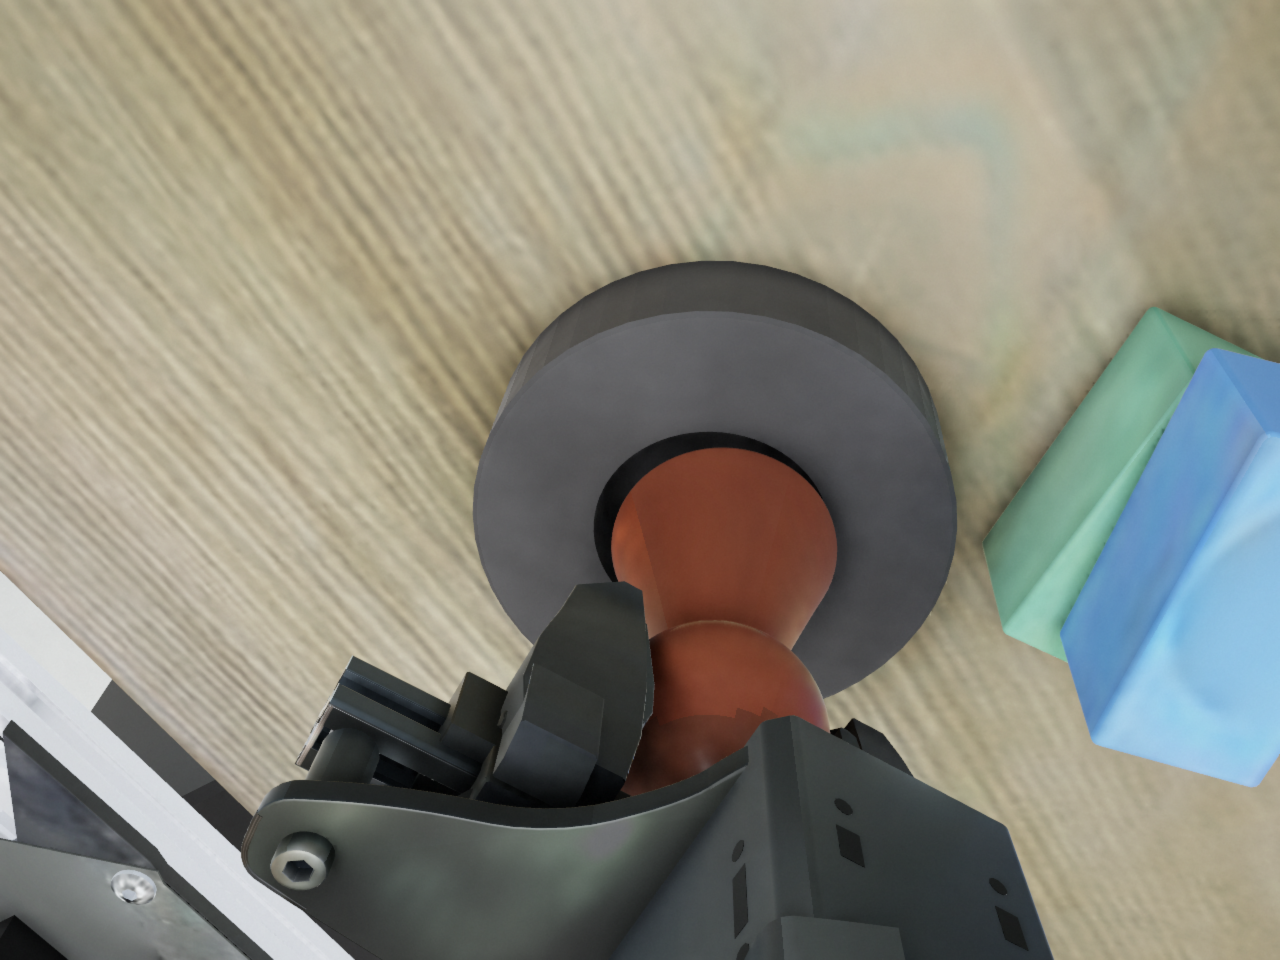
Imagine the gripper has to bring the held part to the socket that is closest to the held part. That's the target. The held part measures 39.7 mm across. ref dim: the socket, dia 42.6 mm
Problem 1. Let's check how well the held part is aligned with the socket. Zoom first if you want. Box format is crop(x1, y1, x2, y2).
crop(280, 240, 970, 930)
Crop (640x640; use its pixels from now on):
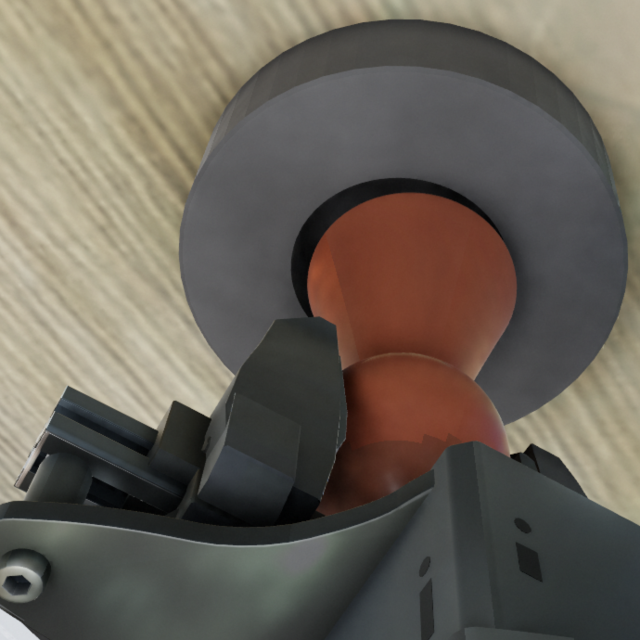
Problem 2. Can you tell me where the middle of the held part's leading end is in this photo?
[411, 284]
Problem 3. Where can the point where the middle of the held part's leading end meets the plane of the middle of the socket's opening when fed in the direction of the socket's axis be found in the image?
[412, 272]
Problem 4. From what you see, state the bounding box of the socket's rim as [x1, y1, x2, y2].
[290, 178, 509, 361]
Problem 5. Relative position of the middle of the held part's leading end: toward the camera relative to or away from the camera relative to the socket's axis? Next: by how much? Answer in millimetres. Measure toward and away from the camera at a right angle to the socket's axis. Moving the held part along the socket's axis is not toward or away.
0.4 mm toward
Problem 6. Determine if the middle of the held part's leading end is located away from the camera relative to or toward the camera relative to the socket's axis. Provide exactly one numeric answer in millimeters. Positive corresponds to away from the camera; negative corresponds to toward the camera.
-0.4
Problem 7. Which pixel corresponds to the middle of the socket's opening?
[399, 273]
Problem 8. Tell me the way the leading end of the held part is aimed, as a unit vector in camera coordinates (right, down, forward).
[0.08, -0.42, 0.90]
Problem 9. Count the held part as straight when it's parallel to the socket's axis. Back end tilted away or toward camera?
toward
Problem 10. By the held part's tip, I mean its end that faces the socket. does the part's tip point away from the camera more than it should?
yes
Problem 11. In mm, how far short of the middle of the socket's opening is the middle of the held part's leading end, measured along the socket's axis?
4.2 mm
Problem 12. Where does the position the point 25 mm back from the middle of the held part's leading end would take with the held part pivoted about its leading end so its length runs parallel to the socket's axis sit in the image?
[407, 364]
